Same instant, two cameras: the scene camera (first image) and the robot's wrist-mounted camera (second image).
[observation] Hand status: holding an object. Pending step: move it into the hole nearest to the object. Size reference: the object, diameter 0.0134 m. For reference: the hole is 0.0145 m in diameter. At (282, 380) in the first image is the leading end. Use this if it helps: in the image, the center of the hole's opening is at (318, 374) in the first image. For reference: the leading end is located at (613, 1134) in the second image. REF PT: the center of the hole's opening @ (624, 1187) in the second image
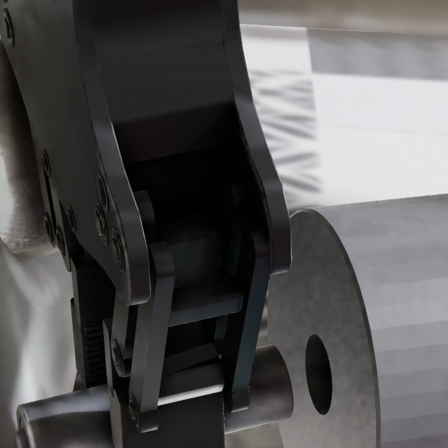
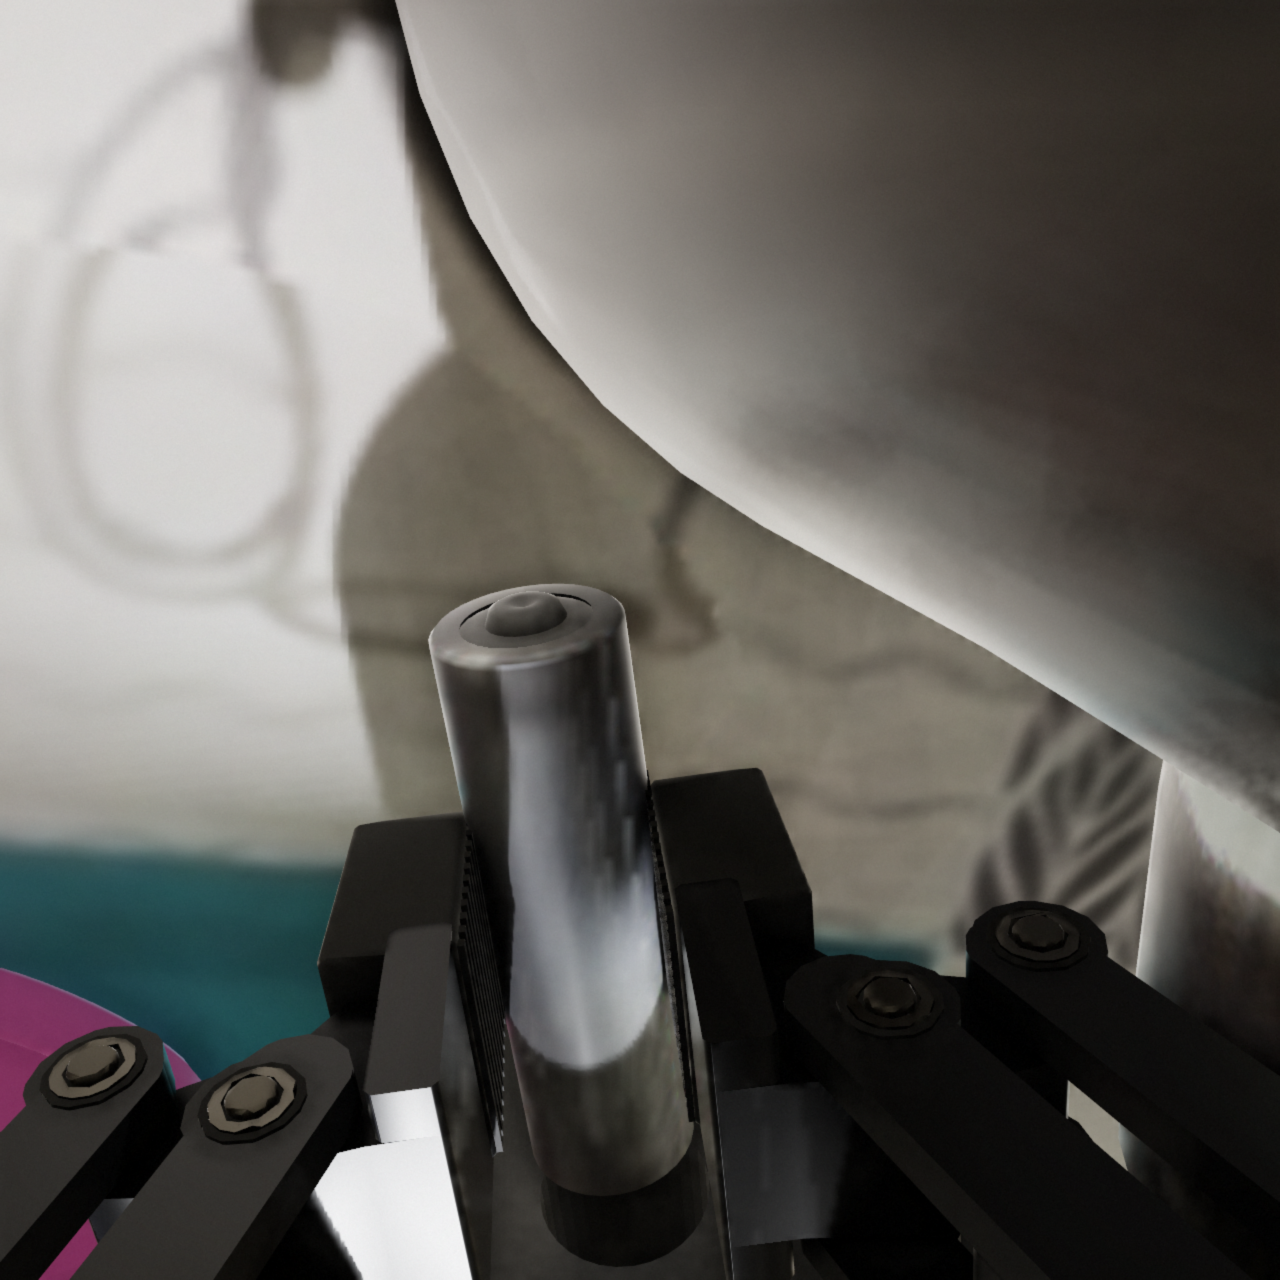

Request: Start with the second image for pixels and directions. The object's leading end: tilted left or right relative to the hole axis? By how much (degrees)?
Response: right, 2 degrees

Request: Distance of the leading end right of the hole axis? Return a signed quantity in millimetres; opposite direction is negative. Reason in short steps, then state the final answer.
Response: Leading end at (613, 1134), hole at (624, 1187)
Gap along the axis ≈ 6.9 mm
Pushed straight in, it lands at (620, 1188)
Its miss has a component of 4.2 px left
Scale that way ≈ 11.73 px/mm
Offset = 4.2 / 11.73 = 0.4 mm
Answer: -0.4

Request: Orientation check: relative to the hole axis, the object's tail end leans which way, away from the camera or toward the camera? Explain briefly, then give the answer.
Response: Leading end at (613, 1134)
30 mm back along its center line: (561, 827)
If it were straight, that would be at (575, 854)
The difference has a component of 31.5 px away from the camera
At about 8.84 px/mm, that's 31.5 / 8.84 = 3.6 mm
Its tail end leans asin(3.6 / 30) = 7° that way, so its leading end points toward the camera
Answer: away
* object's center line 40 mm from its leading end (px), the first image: (63, 434)
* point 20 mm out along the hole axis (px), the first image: (211, 388)
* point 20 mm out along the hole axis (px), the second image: (603, 1022)
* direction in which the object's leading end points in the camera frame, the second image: [0.12, 0.91, 0.41]
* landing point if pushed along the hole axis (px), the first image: (319, 375)

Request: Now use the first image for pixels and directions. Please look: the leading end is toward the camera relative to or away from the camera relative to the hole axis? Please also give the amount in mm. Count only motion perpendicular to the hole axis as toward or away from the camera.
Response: toward, 0.3 mm
